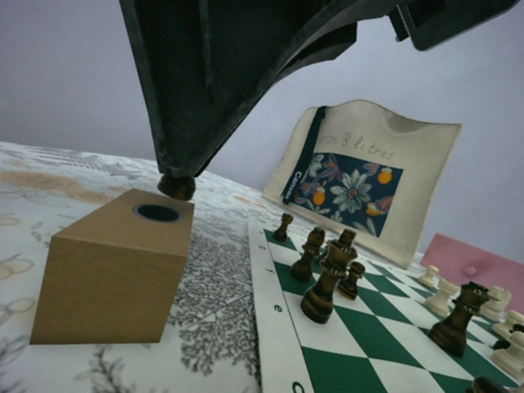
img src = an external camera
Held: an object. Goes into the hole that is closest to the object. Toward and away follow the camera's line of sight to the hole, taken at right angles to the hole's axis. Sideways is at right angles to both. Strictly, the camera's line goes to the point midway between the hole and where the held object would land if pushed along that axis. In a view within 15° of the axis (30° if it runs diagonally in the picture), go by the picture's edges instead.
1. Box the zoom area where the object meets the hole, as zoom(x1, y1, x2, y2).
zoom(110, 140, 210, 240)
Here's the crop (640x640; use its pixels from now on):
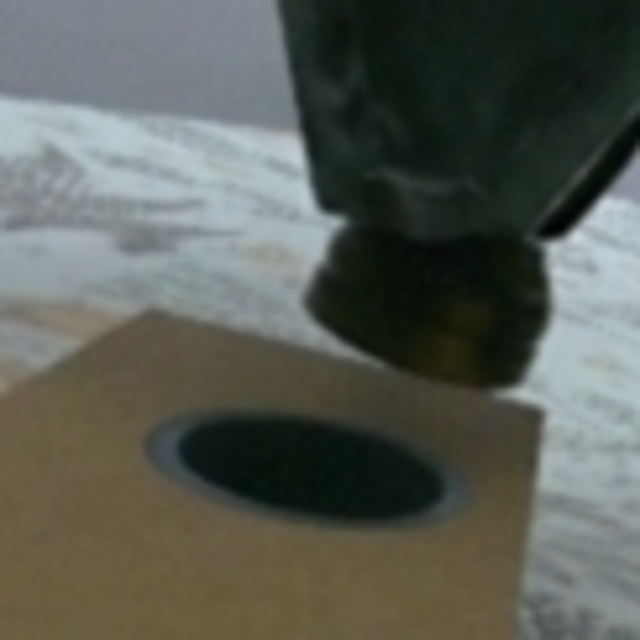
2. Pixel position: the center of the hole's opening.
[318, 466]
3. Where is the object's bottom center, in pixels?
[416, 343]
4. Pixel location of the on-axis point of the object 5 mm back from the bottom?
[444, 283]
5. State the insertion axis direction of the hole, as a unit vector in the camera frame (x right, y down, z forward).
[-0.35, 0.93, 0.14]
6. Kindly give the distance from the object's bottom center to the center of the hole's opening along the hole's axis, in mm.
10.5 mm
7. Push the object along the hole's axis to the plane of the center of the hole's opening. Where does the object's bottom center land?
[377, 471]
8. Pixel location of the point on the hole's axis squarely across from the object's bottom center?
[357, 333]
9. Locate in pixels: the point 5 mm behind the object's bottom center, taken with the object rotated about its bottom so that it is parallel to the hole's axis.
[435, 280]
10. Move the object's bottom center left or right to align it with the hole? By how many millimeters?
Left, 3.9 mm
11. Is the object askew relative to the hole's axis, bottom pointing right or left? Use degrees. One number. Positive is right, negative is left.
-7
